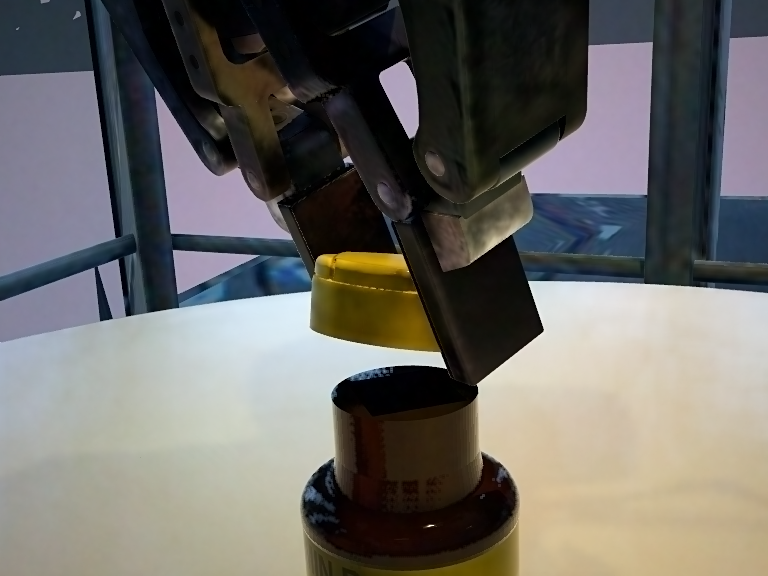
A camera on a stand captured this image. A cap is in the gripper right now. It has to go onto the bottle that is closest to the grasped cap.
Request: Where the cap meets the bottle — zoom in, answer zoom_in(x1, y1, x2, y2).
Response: zoom_in(240, 170, 510, 440)
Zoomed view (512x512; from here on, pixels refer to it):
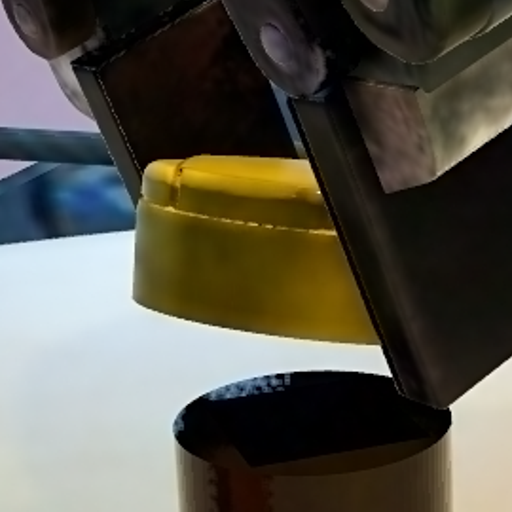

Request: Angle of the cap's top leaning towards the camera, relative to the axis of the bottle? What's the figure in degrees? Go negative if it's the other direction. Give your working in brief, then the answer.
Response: If it were straight, the cap would be seen about 72° from end-on
It's seen about 82° from end-on
Its top leans 82 - 72 = 10° away from the camera, so its lower end points towards the camera
Answer: -10

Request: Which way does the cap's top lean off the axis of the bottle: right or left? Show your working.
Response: Lower end at (301, 313)
10 mm back along its center line: (311, 227)
If it were straight, that would be at (297, 230)
The difference has a component of 13.8 px right
At about 8.73 px/mm, that's 13.8 / 8.73 = 1.6 mm
Its top leans asin(1.6 / 10) = 9° that way, so its lower end points left
Answer: right

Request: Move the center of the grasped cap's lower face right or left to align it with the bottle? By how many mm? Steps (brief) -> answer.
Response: Lower end at (301, 313), bottle at (312, 419)
Gap along the axis ≈ 11.8 mm
Pushed straight on, it lands at (306, 408)
Its miss has a component of 5.4 px left
Scale that way ≈ 8.58 px/mm
Offset = 5.4 / 8.58 = 0.6 mm
Answer: right, 0.6 mm

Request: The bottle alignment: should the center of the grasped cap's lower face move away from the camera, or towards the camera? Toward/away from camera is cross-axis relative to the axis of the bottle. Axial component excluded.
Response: towards

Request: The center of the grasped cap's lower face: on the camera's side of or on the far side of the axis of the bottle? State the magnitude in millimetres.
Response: far side, 3.4 mm
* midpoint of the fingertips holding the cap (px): (366, 320)
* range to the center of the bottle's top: 19.3 cm
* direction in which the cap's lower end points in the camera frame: [-0.11, 0.99, 0.08]
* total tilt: 14°
